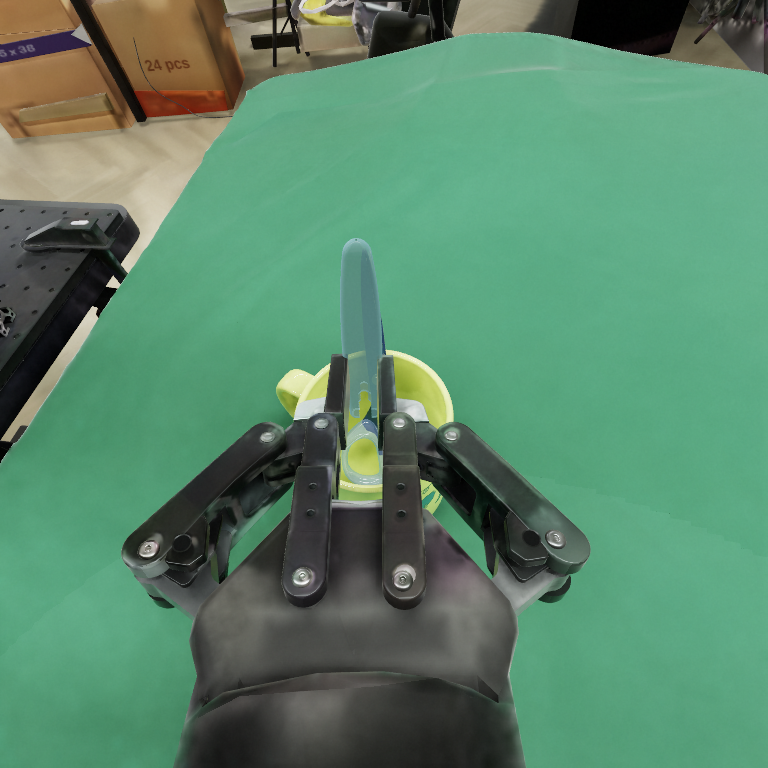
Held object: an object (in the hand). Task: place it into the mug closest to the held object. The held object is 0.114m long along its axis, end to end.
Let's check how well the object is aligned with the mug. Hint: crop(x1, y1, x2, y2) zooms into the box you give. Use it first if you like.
crop(240, 270, 510, 540)
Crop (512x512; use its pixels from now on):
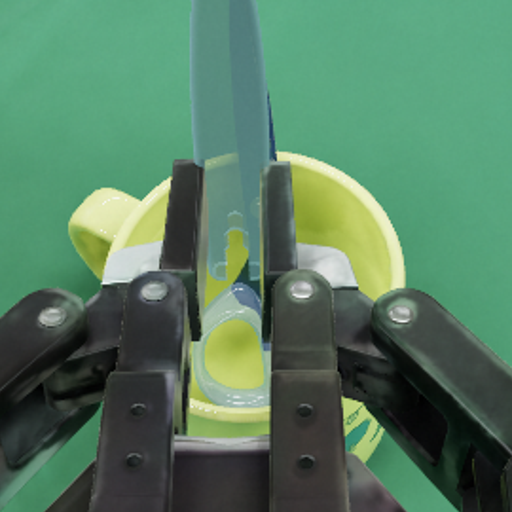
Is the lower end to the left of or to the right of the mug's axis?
Left
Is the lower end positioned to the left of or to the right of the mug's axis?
Left
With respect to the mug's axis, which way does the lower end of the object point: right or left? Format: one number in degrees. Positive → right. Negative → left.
-5.6
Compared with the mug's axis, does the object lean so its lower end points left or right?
Left
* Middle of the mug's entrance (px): (250, 271)
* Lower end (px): (238, 271)
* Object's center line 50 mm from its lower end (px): (232, 167)
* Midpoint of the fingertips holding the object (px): (233, 191)
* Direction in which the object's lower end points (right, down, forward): [-0.01, 0.53, 0.85]
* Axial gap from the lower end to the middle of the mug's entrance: 1.7 mm
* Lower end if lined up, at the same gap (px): (250, 268)
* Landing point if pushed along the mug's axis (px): (238, 274)
